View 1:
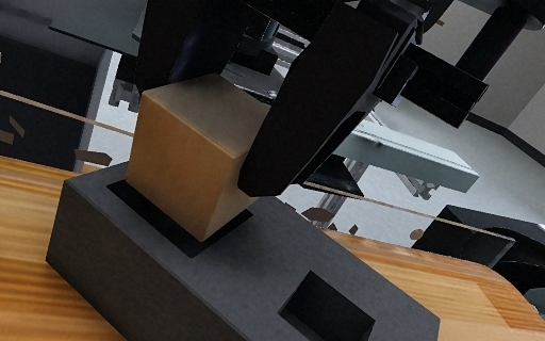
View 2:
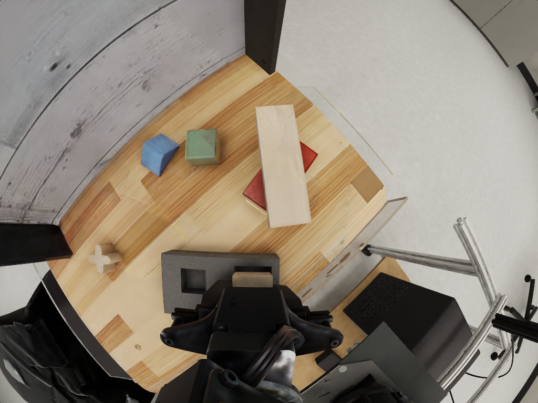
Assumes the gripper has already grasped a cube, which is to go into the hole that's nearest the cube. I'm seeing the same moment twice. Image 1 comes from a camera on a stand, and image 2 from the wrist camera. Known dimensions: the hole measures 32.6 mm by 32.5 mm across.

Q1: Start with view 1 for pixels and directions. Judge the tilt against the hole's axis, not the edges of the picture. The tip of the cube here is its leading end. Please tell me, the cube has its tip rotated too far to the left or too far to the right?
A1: Too far to the right.
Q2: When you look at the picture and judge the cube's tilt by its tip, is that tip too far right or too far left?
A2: The tip is too far right.
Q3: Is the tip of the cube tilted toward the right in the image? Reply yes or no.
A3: yes
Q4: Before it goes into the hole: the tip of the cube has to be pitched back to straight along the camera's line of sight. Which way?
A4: Toward the lens
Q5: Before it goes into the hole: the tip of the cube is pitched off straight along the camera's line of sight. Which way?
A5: Away from the lens
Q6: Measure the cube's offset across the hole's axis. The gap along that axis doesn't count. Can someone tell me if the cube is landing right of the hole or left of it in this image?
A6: It's landing right of it.
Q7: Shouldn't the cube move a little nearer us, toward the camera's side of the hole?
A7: Yes
